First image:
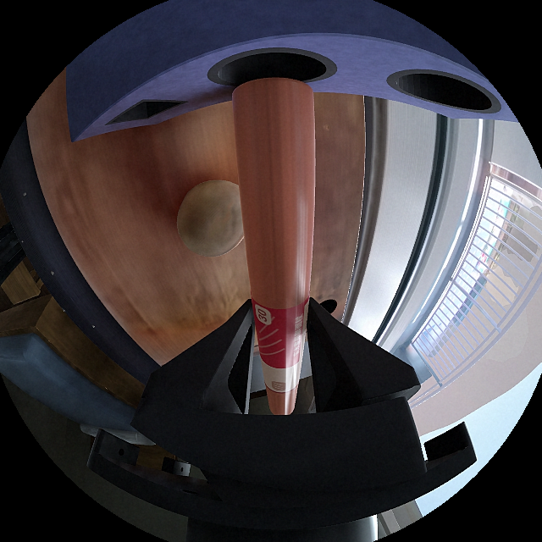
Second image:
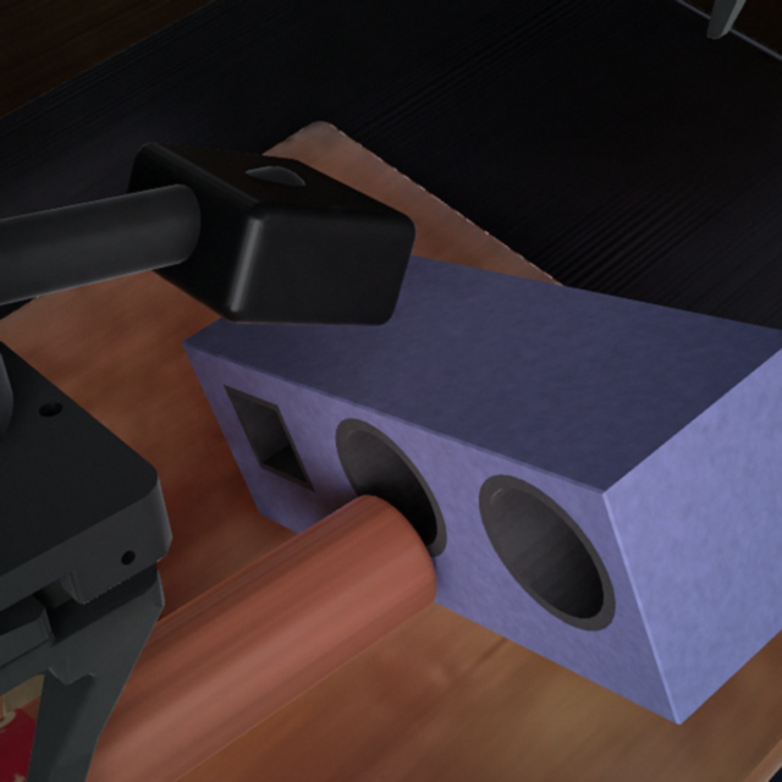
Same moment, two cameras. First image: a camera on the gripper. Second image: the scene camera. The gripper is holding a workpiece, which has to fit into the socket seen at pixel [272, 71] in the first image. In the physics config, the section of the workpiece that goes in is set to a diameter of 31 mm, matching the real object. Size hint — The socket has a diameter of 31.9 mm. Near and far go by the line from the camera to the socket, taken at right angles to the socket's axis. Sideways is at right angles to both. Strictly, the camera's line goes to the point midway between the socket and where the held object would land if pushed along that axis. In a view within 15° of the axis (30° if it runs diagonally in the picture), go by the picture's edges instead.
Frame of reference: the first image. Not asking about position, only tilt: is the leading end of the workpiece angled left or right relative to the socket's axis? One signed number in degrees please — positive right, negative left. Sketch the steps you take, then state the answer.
Leading end at (272, 89)
50 mm back along its center line: (277, 205)
If it were straight, that would be at (279, 202)
The difference has a component of 1.7 px left
At about 2.31 px/mm, that's 1.7 / 2.31 = 0.7 mm
Its rear end leans asin(0.7 / 50) = 1° that way, so its leading end points right
Final answer: 1
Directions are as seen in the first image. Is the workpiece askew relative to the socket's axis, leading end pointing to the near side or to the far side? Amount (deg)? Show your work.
If it were straight, the workpiece would be seen about 76° from end-on
It's seen about 71° from end-on
Its rear end leans 76 - 71 = 5° to the near side, so its leading end points to the far side
Final answer: far side, 5°
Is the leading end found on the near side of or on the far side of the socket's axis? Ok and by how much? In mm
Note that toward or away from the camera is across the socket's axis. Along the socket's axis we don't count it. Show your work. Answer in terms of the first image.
The first image: leading end at (272, 89), socket at (272, 71)
The second image: leading end at (397, 549), socket at (389, 488)
Let g be the gap along the axis, d the offset away from the first image's camera, and s the offset to the right in the first image
s ≈ -0.4 mm
In the first image it looks 8.0 mm out along the axis: 0.94 g + 0.33 d = 8.0
In the second image it looks 12.7 mm across the axis (down is positive): 0.68 d + 0.73 s = 12.7
Solving: g = 1.8 mm, d = 19.1 mm
Final answer: far side, 19.1 mm
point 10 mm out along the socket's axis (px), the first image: (274, 99)
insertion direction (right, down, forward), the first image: [-0.06, -0.79, -0.61]
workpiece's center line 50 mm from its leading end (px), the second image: (226, 661)
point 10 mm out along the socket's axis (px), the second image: (357, 512)
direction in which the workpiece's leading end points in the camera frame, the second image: [0.76, -0.45, 0.47]
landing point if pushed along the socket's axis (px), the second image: (402, 545)
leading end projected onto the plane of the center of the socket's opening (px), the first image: (272, 85)
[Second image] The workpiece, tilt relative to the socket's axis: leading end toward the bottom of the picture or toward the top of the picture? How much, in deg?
down, 4°
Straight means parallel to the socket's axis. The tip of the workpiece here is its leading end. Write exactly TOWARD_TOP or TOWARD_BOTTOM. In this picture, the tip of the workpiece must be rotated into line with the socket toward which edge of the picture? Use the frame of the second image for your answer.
TOWARD_TOP
